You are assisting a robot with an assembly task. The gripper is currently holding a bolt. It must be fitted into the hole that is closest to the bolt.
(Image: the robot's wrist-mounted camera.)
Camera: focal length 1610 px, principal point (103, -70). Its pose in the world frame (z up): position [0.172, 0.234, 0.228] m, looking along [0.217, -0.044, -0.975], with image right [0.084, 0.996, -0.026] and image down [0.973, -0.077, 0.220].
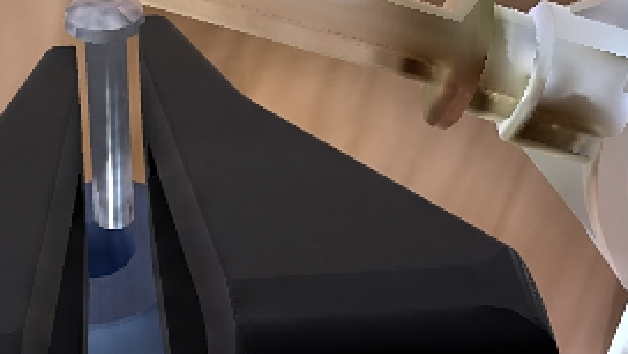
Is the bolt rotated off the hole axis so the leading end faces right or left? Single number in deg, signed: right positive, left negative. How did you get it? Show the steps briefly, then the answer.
Leading end at (113, 216)
20 mm back along its center line: (106, 64)
If it were straight, that would be at (82, 85)
The difference has a component of 28.6 px right
At about 9.42 px/mm, that's 28.6 / 9.42 = 3.0 mm
Its rear end leans asin(3.0 / 20) = 9° that way, so its leading end points left
So: -9
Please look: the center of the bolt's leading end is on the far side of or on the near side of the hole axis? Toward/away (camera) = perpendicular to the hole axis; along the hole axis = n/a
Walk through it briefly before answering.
Leading end at (113, 216), hole at (98, 248)
Gap along the axis ≈ 8.5 mm
Pushed straight in, it lands at (126, 267)
Its miss has a component of 25.2 px to the near side
Scale that way ≈ 6.39 px/mm
Offset = 25.2 / 6.39 = 3.9 mm
So: Near side
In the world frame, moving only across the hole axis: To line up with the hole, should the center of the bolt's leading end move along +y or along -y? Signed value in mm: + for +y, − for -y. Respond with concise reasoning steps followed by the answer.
Move right ≈ -2.6 mm, along [-0.14, 0.98, -0.12]
Move to the far side ≈ 3.9 mm, along [-0.38, -0.16, -0.91]
y: -2.6 × 0.98 + 3.9 × -0.16 = -3.2 mm
So: -3.2
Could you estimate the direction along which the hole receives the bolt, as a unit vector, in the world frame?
[0.91, 0.08, -0.40]
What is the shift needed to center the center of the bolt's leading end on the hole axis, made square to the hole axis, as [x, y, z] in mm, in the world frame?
[-1.1, -3.2, -3.3]
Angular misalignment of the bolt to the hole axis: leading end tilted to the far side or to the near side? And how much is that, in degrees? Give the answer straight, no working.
8° to the near side
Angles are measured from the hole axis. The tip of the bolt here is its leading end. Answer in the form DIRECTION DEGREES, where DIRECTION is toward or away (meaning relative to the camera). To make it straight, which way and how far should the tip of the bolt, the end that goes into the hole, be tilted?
away 8
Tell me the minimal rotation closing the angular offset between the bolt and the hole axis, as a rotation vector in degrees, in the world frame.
[2, 10, 7]
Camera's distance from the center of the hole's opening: 19.3 cm
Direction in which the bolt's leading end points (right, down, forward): [0.04, 0.89, 0.45]
